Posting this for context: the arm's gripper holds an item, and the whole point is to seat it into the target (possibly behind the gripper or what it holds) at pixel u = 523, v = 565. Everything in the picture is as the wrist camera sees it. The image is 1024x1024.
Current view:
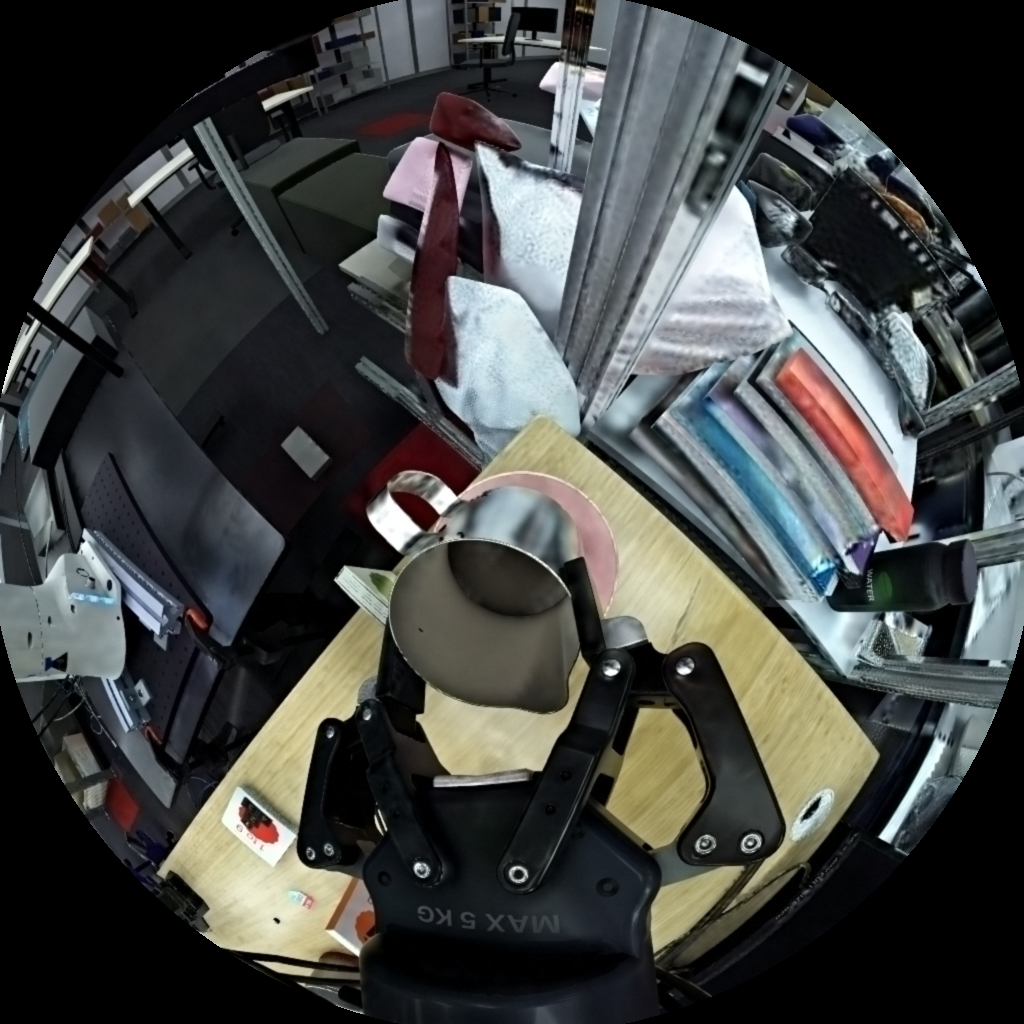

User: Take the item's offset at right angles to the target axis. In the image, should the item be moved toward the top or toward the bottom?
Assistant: Bottom
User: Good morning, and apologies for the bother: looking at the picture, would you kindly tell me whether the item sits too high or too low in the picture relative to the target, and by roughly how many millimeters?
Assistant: Too high, by 4.0 mm
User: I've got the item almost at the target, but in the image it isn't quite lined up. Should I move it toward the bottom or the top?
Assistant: bottom
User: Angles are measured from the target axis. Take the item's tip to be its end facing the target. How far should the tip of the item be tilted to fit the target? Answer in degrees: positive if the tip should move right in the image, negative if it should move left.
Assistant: -9.3°
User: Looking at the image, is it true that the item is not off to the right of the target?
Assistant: Yes
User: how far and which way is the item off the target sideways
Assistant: 7.5 mm left
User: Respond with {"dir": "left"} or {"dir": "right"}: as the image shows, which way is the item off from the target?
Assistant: {"dir": "left"}
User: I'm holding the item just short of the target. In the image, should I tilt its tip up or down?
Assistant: Down
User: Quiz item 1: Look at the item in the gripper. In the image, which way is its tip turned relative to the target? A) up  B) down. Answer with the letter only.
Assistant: A
